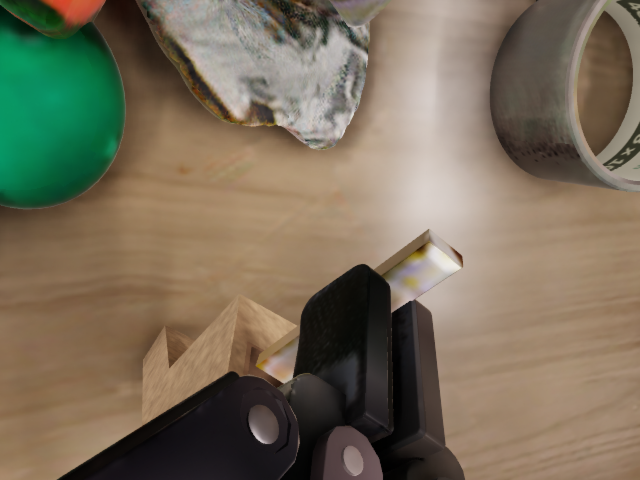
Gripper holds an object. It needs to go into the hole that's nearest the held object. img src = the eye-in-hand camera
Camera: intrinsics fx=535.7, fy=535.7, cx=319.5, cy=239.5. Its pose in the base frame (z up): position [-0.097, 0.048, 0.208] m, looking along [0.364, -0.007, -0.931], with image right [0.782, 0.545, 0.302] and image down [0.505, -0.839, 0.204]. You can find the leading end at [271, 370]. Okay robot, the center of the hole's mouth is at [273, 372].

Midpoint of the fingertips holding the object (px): [362, 301]
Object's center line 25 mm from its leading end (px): [337, 323]
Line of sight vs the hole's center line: 50 degrees
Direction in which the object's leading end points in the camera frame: [-0.65, 0.56, 0.51]
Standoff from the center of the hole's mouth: 3.7 mm
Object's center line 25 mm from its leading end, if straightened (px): [333, 313]
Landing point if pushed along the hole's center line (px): [263, 377]
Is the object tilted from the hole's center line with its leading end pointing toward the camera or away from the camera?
Away
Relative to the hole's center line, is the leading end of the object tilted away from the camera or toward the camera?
Away
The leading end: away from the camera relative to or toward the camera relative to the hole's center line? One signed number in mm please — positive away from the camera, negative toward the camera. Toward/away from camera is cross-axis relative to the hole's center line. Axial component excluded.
-4.6
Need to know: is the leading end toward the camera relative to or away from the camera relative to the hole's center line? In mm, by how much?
Toward, 4.6 mm
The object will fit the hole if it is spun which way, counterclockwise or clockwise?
counterclockwise
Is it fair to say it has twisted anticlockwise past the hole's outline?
No
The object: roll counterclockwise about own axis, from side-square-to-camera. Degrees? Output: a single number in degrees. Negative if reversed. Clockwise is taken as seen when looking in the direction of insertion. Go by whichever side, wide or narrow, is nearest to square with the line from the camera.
28
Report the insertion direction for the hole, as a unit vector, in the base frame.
[0.00, -0.88, -0.48]
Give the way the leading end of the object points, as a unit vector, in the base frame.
[-0.04, -0.83, -0.56]
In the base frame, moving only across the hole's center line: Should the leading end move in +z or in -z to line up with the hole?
-z
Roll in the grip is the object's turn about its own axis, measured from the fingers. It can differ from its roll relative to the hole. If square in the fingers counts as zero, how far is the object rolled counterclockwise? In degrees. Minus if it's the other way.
-8
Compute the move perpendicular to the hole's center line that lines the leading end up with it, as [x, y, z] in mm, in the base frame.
[3.0, 1.7, -3.0]
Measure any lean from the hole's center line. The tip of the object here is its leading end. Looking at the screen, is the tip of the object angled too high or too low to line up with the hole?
Too high
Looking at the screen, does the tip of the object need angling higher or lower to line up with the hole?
Lower
